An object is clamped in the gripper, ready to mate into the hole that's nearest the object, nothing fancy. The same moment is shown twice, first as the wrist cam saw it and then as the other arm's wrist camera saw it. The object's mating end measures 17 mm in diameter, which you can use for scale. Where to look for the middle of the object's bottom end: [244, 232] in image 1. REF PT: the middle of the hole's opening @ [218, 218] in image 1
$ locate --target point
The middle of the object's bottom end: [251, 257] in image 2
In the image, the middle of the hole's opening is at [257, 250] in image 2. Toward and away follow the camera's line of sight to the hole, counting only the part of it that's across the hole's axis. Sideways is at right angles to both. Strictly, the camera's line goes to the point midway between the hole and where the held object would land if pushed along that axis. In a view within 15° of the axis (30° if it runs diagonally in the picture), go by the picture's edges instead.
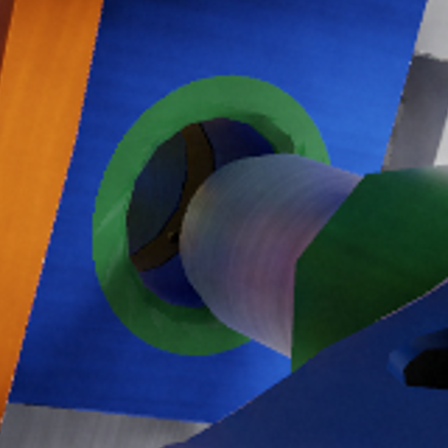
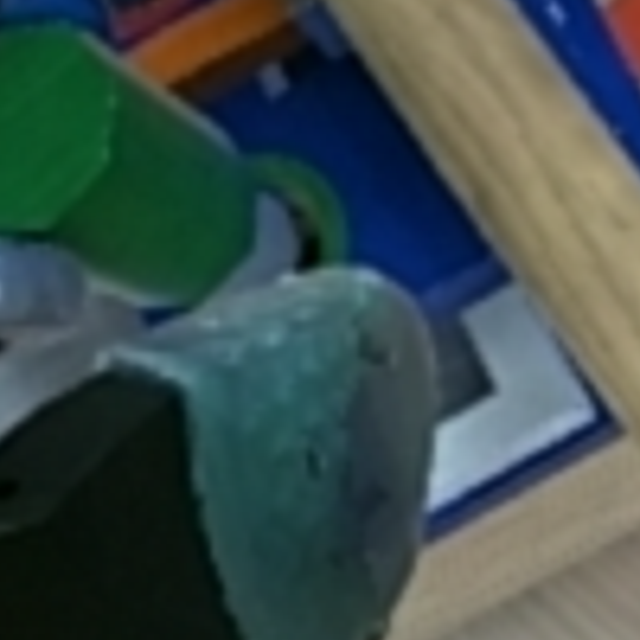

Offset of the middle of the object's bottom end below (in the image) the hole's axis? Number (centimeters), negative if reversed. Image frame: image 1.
0.03
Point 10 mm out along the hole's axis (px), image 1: [279, 242]
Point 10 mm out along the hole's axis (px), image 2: [229, 234]
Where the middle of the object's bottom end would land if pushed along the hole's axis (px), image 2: [257, 261]
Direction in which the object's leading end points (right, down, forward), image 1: [-0.55, -0.23, 0.80]
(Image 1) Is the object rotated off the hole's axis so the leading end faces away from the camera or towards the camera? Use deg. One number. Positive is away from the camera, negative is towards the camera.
1
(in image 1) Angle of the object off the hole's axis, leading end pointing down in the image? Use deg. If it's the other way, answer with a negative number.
0
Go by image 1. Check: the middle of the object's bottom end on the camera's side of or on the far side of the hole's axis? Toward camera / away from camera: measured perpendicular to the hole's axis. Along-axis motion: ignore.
Far side
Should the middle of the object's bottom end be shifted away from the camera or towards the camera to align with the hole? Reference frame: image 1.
Towards
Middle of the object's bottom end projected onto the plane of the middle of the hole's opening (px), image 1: [229, 226]
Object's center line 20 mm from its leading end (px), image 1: [374, 287]
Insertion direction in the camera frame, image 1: [-0.56, -0.22, 0.80]
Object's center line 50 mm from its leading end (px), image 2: [79, 161]
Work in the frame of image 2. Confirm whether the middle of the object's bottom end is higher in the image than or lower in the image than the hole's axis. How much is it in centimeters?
Lower, 0.13 cm
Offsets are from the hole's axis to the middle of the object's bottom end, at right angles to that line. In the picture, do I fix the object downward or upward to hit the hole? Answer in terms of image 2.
Fix it upward in the picture.
